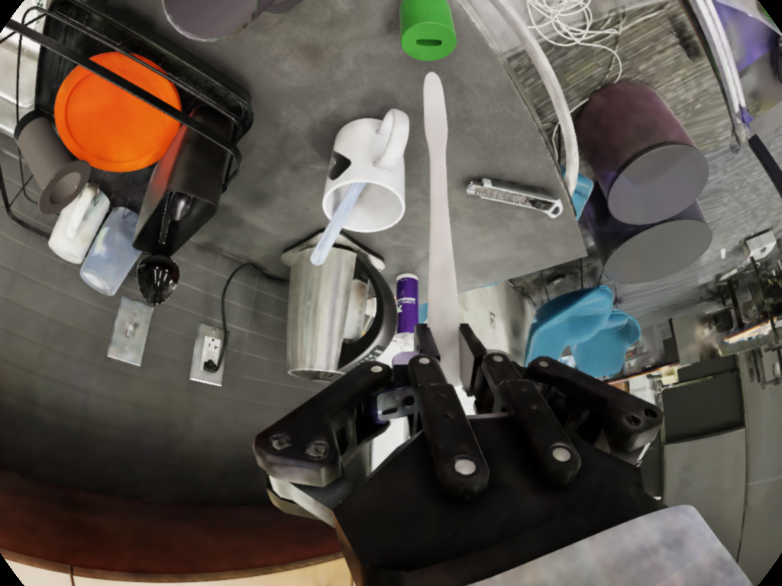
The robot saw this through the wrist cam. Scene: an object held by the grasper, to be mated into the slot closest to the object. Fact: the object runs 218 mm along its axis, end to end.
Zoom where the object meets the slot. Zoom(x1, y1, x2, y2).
zoom(340, 0, 470, 130)
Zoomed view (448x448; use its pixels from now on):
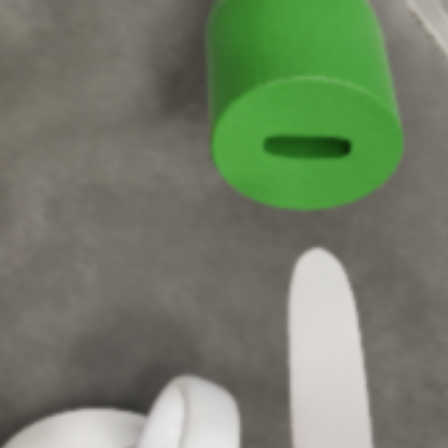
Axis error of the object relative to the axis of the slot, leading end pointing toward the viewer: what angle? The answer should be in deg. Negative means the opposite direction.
-9
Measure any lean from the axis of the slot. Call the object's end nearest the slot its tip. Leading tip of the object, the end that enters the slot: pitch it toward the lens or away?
Toward the lens
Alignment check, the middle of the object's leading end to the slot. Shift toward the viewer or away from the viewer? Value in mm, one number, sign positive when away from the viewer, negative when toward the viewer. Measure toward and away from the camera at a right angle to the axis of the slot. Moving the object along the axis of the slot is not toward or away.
-4.3
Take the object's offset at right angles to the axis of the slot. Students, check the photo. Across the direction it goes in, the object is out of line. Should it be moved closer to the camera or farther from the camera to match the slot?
Closer
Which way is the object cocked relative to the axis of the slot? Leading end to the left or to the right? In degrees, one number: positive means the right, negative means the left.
0
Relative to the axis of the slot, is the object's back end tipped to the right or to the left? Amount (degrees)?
0°
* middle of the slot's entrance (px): (307, 147)
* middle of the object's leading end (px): (317, 251)
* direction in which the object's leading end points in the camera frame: [0.02, -0.97, 0.24]
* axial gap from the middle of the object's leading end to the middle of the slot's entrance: 32.4 mm
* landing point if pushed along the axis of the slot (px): (308, 160)
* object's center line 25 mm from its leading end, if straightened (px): (325, 333)
